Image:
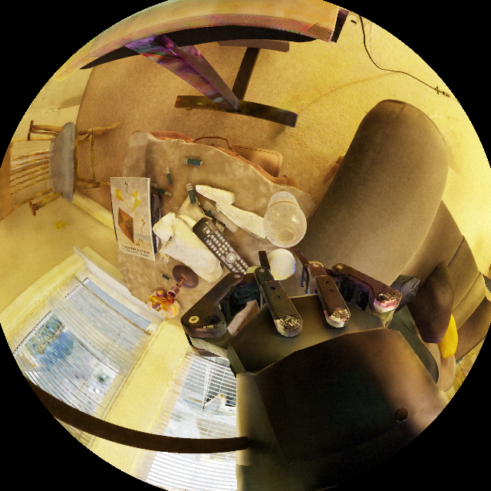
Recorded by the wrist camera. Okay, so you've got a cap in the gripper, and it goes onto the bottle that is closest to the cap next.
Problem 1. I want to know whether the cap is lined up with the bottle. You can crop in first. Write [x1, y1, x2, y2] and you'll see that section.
[240, 200, 340, 300]
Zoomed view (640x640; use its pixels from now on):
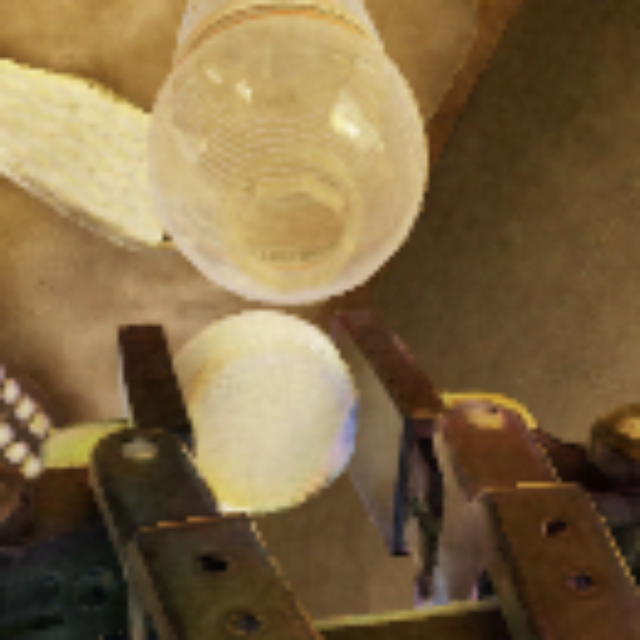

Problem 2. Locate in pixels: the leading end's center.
(254, 400)

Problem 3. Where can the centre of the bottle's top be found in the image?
(292, 241)

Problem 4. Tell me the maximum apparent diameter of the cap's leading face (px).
191 px

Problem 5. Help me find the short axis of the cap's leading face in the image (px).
167 px

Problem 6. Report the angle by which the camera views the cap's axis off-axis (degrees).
28 degrees

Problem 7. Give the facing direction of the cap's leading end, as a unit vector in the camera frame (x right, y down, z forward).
[-0.01, -0.35, 0.94]

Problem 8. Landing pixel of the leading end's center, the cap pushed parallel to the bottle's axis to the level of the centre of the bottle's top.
(256, 254)

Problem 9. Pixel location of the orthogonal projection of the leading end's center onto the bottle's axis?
(301, 385)
